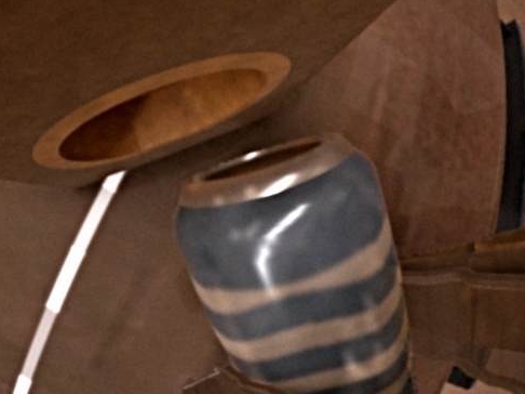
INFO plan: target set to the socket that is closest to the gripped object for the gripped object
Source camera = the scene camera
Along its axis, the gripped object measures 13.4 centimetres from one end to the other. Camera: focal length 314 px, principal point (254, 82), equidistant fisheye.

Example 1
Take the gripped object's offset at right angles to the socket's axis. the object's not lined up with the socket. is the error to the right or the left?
to the right

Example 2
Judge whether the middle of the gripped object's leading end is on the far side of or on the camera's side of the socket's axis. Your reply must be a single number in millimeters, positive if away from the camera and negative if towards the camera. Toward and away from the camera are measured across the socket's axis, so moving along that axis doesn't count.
+3.8

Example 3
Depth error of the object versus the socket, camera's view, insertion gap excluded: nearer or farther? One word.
farther

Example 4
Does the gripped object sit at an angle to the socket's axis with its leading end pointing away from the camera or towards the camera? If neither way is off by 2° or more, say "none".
towards

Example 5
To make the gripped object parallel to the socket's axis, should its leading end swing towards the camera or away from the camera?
away
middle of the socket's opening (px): (166, 123)
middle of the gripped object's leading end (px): (260, 158)
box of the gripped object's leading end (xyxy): [179, 131, 342, 186]
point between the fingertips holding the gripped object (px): (304, 343)
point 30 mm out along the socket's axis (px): (215, 238)
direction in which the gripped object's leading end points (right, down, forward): [-0.30, -0.95, 0.12]
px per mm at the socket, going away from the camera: 1.0
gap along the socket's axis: 16.6 mm
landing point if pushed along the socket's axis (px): (234, 99)
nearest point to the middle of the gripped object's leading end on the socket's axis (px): (192, 187)
